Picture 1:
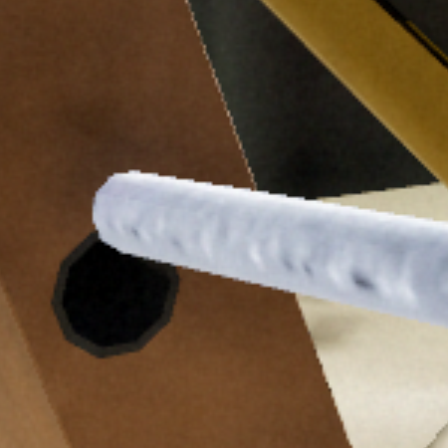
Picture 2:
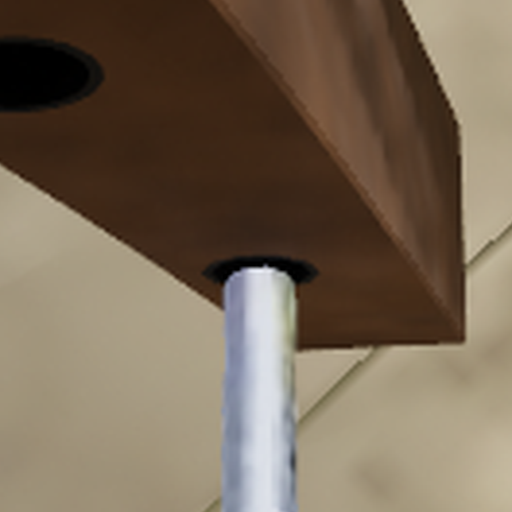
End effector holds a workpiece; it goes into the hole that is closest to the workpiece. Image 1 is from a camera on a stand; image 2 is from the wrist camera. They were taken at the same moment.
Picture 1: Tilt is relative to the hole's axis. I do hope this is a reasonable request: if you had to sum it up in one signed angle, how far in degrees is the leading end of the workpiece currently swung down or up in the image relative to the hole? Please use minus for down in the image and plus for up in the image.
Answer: -11°
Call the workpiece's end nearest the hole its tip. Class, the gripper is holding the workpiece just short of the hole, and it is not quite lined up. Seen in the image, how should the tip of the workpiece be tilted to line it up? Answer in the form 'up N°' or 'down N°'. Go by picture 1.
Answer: up 11°
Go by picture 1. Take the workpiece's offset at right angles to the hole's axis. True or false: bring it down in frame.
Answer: True
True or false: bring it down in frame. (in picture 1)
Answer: True
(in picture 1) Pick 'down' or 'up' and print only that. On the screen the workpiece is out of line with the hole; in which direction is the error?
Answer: up
